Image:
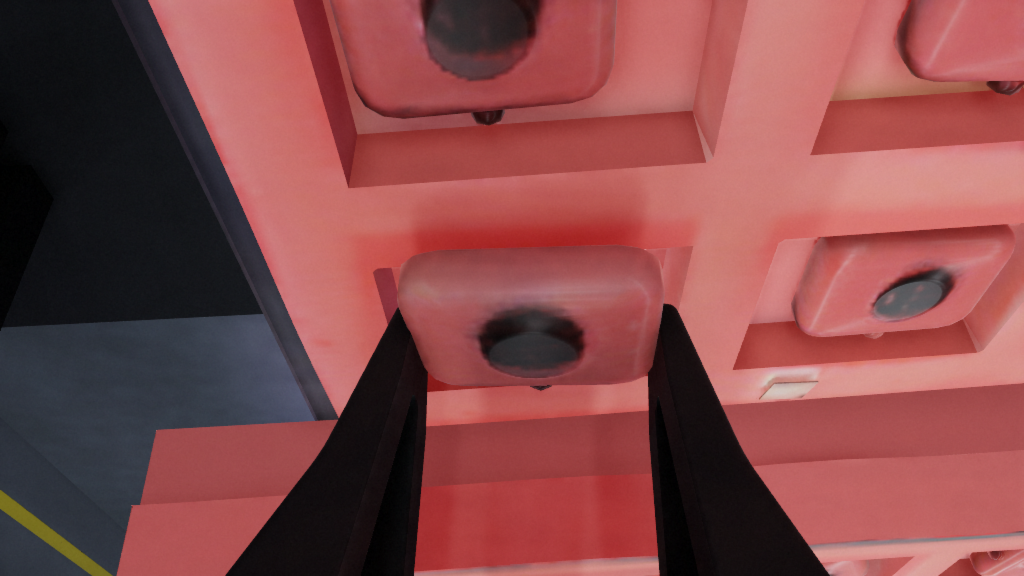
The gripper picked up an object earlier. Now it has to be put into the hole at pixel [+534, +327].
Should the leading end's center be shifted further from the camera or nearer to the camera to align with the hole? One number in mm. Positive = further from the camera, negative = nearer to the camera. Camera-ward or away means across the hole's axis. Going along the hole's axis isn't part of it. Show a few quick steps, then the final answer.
Leading end at (534,301), hole at (534,327)
Gap along the axis ≈ 16.5 mm
Pushed straight in, it lands at (526,228)
Its miss has a component of 99.1 px nearer to the camera
Scale that way ≈ 3.08 px/mm
Offset = 99.1 / 3.08 = 32.2 mm
Answer: +32.2

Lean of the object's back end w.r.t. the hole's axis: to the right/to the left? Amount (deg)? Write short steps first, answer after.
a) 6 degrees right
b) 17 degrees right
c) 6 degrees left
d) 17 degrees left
Leading end at (534,301)
10 mm back along its center line: (533,354)
If it were straight, that would be at (539,351)
The difference has a component of 6.1 px to the left
At about 6.19 px/mm, that's 6.1 / 6.19 = 1.0 mm
Its back end leans asin(1.0 / 10) = 6° that way, so its leading end points to the right
Answer: c

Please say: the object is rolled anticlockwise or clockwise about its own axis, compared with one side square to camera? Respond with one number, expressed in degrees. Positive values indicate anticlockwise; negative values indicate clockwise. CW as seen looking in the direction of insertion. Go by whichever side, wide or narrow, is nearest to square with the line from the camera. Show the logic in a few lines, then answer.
Across its leading end, its midline runs from (414,304) to (657,298)
Square to the camera, that would run from (412,299) to (656,303)
So it's rolled about 5° anticlockwise
Answer: +5

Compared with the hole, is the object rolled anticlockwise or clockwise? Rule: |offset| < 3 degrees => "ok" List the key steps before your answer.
Across its leading end, its midline runs from (414,304) to (657,298)
Matched to the hole, that would run from (412,300) to (657,302)
So it's rolled about 4° anticlockwise
Answer: anticlockwise

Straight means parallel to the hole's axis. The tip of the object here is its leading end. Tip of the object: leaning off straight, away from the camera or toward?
Toward

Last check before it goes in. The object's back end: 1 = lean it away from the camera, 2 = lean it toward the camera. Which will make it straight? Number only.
2

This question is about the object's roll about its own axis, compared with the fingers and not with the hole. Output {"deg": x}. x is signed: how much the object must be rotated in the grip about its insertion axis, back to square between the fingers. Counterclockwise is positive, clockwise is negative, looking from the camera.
{"deg": -3}

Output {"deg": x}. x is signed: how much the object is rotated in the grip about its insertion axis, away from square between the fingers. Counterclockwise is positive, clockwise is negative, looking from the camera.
{"deg": 3}

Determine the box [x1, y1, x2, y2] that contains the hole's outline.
[370, 245, 694, 393]

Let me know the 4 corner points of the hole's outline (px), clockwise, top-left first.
(370,267), (694,245), (663,374), (406,393)

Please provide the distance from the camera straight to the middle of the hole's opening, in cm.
16.7 cm

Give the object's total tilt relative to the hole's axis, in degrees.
8
